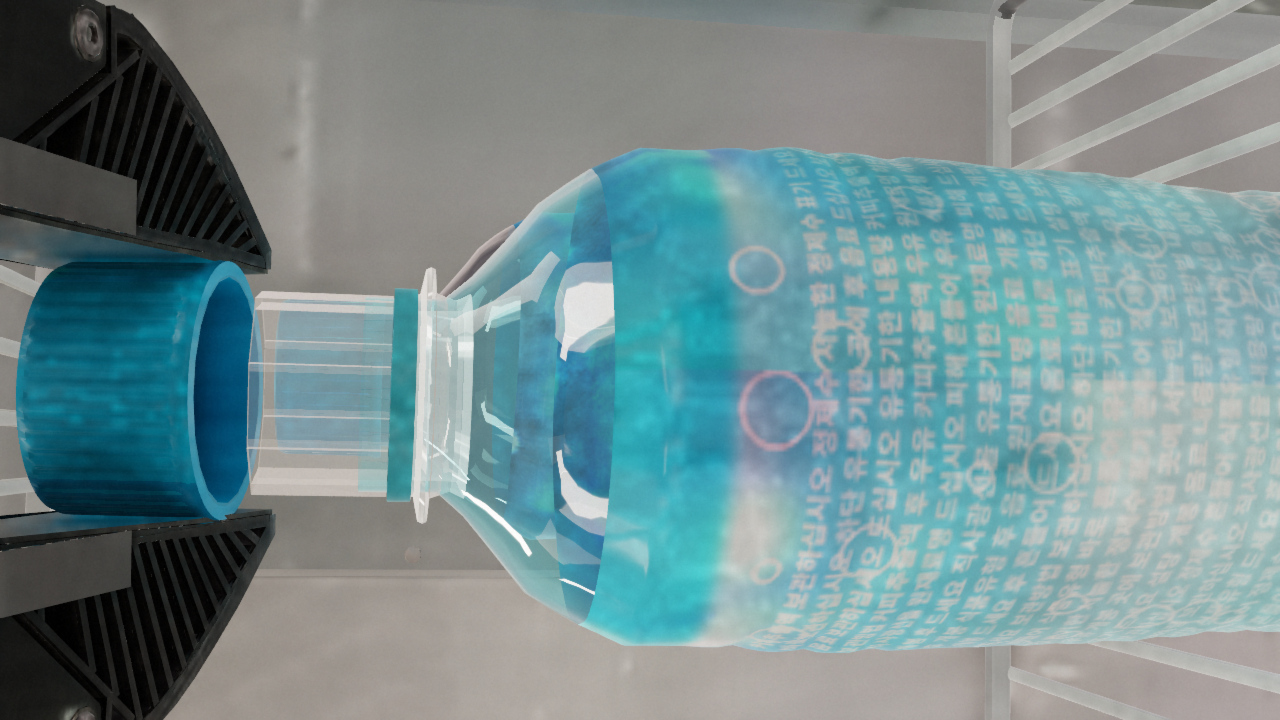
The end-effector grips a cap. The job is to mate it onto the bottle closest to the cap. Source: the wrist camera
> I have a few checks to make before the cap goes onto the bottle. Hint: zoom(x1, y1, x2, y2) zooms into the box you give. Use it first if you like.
zoom(0, 120, 450, 570)
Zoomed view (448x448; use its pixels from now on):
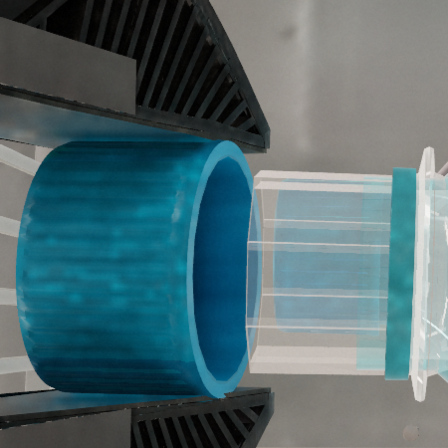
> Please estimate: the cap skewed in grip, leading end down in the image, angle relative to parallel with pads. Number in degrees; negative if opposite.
0
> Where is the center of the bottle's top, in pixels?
[255, 270]
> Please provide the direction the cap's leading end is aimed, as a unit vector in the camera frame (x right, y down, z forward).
[1.00, 0.01, 0.00]
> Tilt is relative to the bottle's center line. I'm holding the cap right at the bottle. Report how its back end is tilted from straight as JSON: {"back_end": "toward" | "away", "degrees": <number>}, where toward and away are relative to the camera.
{"back_end": "away", "degrees": 10}
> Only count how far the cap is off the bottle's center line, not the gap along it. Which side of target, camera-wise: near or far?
Near.
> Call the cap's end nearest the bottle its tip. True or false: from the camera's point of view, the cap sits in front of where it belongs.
True
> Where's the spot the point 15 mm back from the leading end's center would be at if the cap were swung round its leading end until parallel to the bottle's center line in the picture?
[100, 266]
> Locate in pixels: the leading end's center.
[228, 269]
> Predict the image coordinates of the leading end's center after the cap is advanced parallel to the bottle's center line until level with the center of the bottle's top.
[252, 270]
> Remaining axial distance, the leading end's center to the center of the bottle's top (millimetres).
2.8 mm
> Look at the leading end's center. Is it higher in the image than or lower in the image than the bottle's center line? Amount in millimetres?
0.0 mm
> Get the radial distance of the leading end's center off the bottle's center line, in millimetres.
3.5
